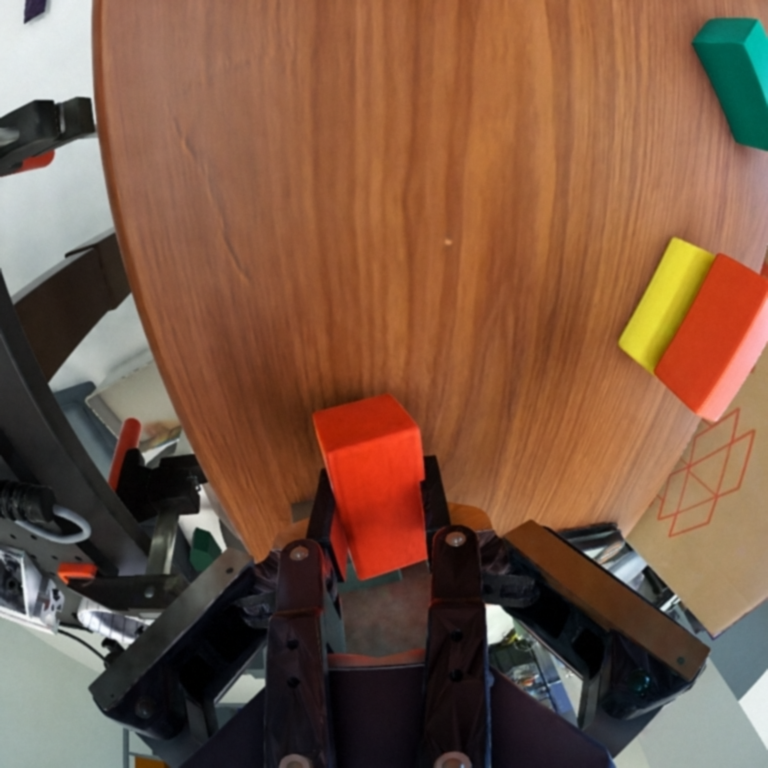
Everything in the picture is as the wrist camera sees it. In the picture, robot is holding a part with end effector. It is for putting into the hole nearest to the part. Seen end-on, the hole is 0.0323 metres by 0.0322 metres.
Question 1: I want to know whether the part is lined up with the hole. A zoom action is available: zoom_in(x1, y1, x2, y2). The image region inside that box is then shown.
zoom_in(220, 360, 540, 680)
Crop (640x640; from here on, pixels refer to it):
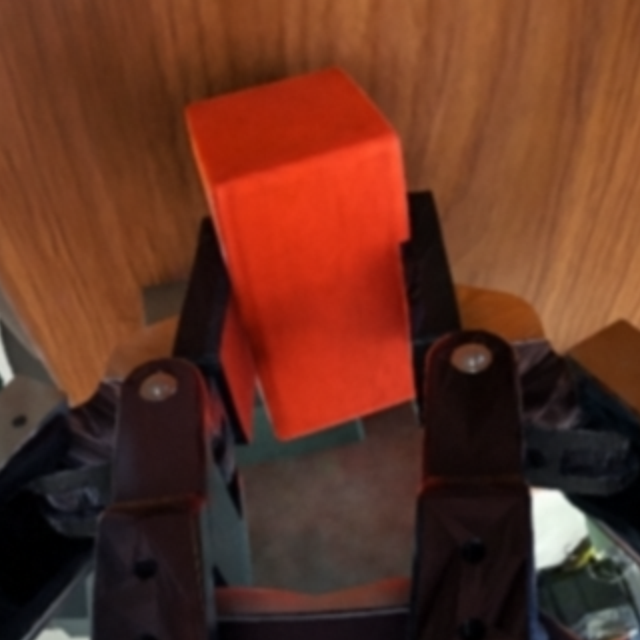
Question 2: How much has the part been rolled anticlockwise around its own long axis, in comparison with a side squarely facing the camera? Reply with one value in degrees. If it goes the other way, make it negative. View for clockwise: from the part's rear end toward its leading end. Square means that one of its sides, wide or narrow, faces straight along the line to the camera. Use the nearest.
10
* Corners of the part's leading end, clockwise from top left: (243, 345), (372, 306), (425, 397), (278, 446)
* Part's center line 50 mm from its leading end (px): (291, 168)
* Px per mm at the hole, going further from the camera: 4.0
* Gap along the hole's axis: 7.4 mm
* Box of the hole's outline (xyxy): [194, 315, 366, 471]
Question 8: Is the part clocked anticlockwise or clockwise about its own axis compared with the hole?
Anticlockwise
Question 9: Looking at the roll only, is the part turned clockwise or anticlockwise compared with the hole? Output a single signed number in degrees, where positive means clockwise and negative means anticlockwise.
-8
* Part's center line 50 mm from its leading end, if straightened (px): (296, 213)
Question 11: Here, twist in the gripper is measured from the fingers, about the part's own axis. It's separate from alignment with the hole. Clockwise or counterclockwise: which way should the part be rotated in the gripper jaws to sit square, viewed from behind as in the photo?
Clockwise
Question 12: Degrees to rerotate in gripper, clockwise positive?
+17°
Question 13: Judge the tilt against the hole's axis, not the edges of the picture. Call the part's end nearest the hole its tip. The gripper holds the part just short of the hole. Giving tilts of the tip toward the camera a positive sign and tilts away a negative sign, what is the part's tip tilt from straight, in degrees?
+12°
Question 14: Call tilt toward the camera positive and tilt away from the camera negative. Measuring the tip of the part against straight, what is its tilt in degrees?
+12°
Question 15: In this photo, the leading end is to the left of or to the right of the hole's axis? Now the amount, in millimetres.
Right, 11.9 mm
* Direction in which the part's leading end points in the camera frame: [0.12, 0.91, 0.40]
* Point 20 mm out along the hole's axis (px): (258, 343)
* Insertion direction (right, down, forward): [0.10, 0.80, 0.59]
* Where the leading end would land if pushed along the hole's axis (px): (333, 388)
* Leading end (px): (329, 372)
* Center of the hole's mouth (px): (274, 390)
